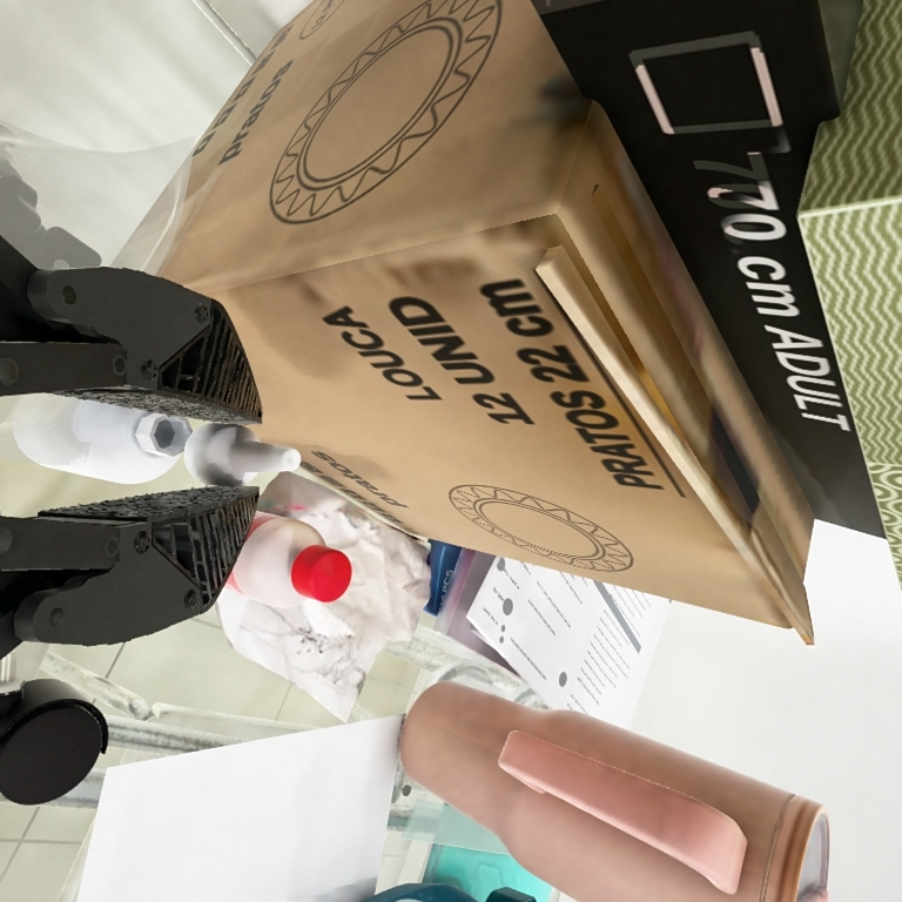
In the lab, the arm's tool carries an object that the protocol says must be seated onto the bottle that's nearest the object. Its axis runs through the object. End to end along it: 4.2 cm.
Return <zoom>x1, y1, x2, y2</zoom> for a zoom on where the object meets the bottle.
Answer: <zoom>130, 340, 360, 570</zoom>
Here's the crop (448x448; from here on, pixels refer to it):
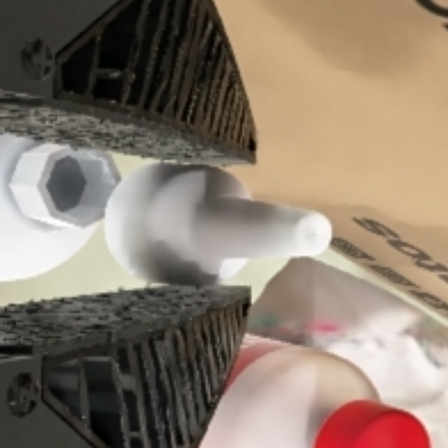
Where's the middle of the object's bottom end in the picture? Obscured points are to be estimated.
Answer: (160, 222)
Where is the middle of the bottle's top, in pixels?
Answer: (81, 185)
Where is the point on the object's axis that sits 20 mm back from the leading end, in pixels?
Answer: (228, 227)
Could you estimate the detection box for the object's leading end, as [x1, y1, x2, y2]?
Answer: [101, 162, 214, 283]
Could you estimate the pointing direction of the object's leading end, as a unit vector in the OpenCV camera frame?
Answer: [-0.76, -0.03, 0.65]
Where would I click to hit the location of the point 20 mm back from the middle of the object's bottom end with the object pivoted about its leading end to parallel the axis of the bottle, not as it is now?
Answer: (225, 230)
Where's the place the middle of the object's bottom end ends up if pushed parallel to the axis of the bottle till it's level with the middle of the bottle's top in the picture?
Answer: (98, 216)
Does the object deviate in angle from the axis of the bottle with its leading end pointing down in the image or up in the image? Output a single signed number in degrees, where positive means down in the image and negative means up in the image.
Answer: +1
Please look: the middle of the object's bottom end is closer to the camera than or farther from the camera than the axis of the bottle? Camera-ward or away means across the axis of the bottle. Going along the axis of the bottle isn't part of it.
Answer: farther
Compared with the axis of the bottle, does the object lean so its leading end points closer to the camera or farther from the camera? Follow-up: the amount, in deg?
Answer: 1° closer
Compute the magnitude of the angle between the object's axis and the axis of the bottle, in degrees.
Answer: 2
